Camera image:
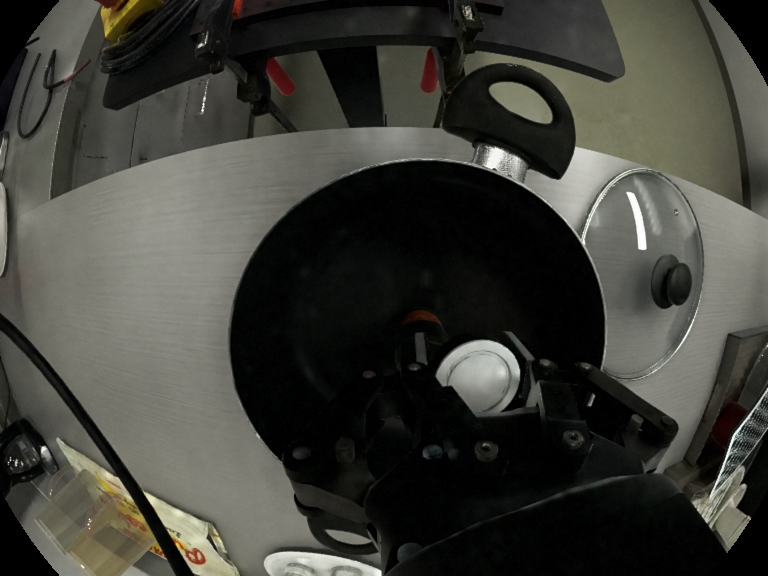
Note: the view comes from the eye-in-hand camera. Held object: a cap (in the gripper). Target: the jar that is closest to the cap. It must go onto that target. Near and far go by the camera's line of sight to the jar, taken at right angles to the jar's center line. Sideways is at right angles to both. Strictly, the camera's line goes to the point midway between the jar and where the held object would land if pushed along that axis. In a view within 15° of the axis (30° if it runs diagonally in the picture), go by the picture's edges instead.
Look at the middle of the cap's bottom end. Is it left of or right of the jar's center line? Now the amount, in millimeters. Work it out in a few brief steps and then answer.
Leading end at (470, 371), jar at (428, 368)
Gap along the axis ≈ 35.8 mm
Pushed straight on, it lands at (456, 346)
Its miss has a component of 34.3 px right
Scale that way ≈ 1.67 px/mm
Offset = 34.3 / 1.67 = 20.5 mm
Answer: 20.5 mm right
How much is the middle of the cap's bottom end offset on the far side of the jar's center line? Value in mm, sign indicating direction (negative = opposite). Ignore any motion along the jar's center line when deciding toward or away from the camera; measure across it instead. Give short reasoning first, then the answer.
Leading end at (470, 371), jar at (428, 368)
Gap along the axis ≈ 35.8 mm
Pushed straight on, it lands at (456, 346)
Its miss has a component of 10.7 px closer to the camera
Scale that way ≈ 1.5 px/mm
Offset = 10.7 / 1.5 = 7.1 mm
Answer: -7.1
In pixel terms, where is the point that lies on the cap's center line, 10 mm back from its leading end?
(475, 379)
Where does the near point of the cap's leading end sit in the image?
(457, 335)
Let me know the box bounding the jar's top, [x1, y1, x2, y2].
[398, 341, 457, 394]
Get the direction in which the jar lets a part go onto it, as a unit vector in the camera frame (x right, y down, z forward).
[0.03, -0.16, 0.99]
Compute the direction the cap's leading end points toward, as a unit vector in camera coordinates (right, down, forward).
[0.05, -0.11, 0.99]
